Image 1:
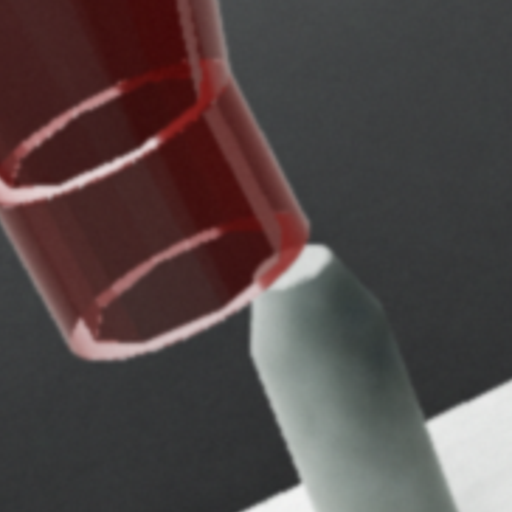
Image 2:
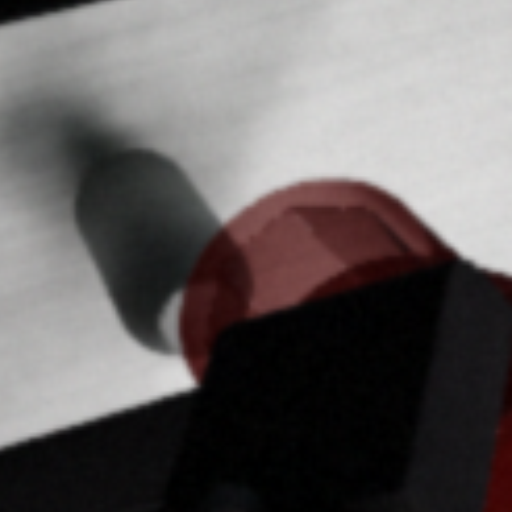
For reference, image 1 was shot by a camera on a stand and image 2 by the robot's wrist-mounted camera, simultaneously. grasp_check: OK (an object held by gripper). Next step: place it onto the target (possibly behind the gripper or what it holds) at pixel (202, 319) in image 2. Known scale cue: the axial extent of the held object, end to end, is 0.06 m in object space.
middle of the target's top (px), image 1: (291, 264)
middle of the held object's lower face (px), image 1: (189, 286)
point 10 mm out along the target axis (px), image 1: (258, 180)
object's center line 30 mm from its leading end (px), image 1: (51, 28)
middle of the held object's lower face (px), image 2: (310, 303)
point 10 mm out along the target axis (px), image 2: (224, 357)
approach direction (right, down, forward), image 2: [-0.35, -0.24, 0.91]
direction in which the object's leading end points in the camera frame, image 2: [-0.44, -0.34, 0.83]
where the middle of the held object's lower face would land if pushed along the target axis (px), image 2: (304, 294)
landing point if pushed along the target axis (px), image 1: (197, 307)
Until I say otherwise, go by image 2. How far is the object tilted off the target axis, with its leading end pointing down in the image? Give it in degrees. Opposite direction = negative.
-7
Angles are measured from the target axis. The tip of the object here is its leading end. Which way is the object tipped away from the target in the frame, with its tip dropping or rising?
rising
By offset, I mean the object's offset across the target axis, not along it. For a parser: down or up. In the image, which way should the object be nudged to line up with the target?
down
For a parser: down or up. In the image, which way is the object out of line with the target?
up
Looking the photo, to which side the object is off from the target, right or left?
Right
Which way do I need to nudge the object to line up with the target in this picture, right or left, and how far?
Left, 10.2 mm
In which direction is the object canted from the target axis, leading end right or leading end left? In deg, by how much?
left, 6°
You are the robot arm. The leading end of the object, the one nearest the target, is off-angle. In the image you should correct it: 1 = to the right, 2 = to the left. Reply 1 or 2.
1
